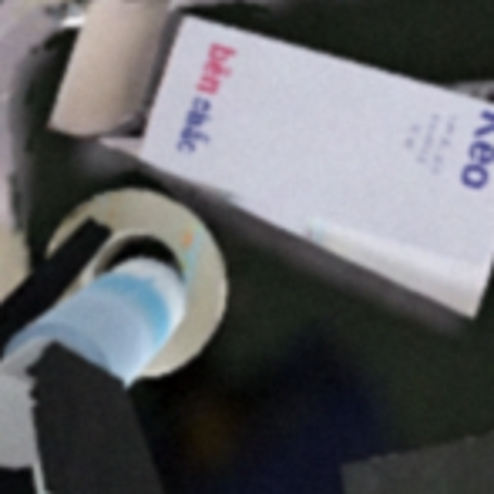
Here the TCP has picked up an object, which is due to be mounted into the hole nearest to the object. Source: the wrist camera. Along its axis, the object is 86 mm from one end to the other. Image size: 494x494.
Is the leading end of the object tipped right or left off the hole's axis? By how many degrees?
8° right
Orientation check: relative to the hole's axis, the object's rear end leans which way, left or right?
left
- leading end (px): (144, 298)
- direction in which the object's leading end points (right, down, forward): [0.27, 0.00, 0.96]
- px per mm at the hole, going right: 3.9
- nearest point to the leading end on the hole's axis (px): (129, 283)
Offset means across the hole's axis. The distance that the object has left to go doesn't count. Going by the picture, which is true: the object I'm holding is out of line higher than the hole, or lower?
lower
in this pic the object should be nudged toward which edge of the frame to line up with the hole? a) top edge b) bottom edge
a
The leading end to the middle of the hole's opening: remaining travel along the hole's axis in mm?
Hard to tell from nearly end-on: roughly 0 to 9 mm. A side view would settle it.
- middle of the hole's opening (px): (132, 283)
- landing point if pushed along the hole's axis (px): (146, 298)
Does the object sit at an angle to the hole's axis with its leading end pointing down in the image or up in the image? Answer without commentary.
up
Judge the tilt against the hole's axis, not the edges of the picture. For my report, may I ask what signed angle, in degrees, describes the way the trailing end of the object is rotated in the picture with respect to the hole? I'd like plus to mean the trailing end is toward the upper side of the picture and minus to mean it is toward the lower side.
-13°
